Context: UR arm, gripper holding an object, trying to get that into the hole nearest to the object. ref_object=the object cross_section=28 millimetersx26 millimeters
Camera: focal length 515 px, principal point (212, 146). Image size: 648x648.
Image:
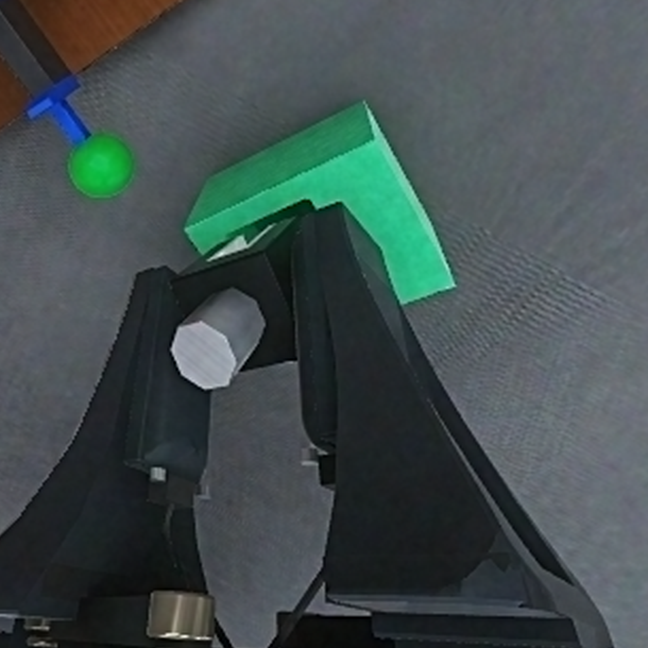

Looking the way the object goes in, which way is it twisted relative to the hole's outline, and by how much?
Clockwise, 2.4°
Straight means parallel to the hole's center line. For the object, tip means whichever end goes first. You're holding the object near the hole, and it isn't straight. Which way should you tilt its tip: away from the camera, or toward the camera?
toward
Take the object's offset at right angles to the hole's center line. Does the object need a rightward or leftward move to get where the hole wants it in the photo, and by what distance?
Rightward, 2.6 mm
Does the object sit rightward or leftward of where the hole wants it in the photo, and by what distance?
Leftward, 2.6 mm
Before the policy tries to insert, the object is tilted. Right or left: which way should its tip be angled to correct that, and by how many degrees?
Left, 15.1 degrees
